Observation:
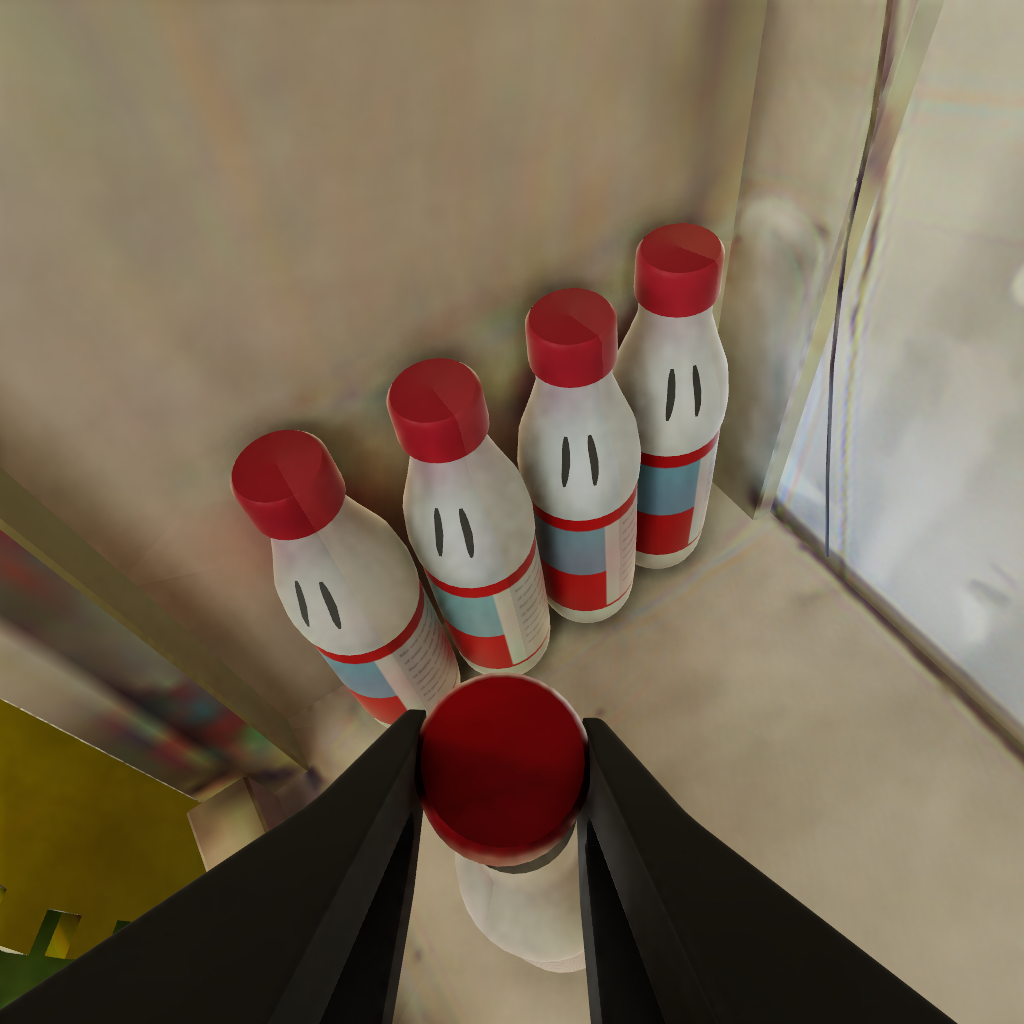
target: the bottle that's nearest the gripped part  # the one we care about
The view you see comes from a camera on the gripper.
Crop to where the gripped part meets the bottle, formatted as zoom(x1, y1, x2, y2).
zoom(350, 650, 650, 950)
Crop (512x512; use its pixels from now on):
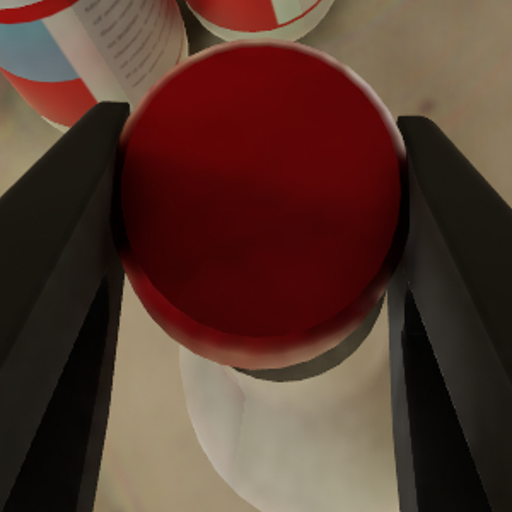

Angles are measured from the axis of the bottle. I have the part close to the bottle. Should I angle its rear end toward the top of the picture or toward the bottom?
Top

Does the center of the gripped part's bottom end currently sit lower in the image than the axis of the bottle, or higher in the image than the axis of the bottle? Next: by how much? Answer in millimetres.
0.5 mm higher

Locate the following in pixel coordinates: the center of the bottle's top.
[284, 266]

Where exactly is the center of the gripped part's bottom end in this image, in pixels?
[259, 214]

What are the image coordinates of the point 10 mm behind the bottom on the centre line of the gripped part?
[260, 193]

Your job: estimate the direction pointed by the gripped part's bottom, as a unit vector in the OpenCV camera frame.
[-0.02, 0.48, 0.87]

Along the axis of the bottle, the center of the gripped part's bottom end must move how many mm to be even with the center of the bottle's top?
Can't tell exactly when looking along the axis: roughly 15 to 29 mm. A look from the side would help.

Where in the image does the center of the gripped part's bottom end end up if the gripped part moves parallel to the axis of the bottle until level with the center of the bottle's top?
[282, 262]

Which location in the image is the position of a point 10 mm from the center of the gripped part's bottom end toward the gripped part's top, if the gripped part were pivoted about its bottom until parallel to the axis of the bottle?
[244, 182]
